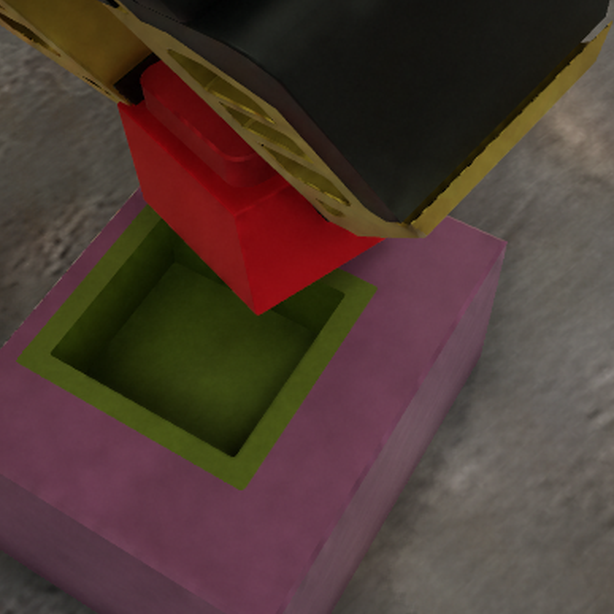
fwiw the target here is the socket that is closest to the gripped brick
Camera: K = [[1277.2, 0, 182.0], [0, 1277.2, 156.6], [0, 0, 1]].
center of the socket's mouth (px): [199, 323]
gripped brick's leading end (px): [286, 202]
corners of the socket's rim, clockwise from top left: [169, 208], [346, 293], [234, 458], [49, 354]
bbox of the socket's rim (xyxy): [49, 208, 346, 458]
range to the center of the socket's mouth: 19.3 cm
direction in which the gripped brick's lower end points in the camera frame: [0.19, 0.75, 0.64]
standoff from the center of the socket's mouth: 14 mm
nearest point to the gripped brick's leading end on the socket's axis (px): [195, 270]
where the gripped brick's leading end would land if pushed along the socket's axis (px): [285, 257]
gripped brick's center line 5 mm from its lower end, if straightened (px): [286, 181]
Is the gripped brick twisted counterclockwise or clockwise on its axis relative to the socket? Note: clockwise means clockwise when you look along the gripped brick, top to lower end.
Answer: clockwise
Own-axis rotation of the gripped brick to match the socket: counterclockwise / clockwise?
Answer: counterclockwise
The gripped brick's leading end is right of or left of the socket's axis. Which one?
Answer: right
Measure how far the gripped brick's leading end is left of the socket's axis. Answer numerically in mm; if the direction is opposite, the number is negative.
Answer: -13
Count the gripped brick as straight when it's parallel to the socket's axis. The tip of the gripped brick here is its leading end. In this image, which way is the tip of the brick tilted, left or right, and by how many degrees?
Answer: Right, 8 degrees
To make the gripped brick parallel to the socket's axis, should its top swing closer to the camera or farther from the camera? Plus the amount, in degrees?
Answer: 8 deg closer
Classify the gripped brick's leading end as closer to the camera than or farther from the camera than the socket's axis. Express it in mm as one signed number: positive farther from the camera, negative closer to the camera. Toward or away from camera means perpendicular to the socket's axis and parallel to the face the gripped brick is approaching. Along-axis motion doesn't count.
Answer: +12
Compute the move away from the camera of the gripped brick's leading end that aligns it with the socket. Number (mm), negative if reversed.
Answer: -12
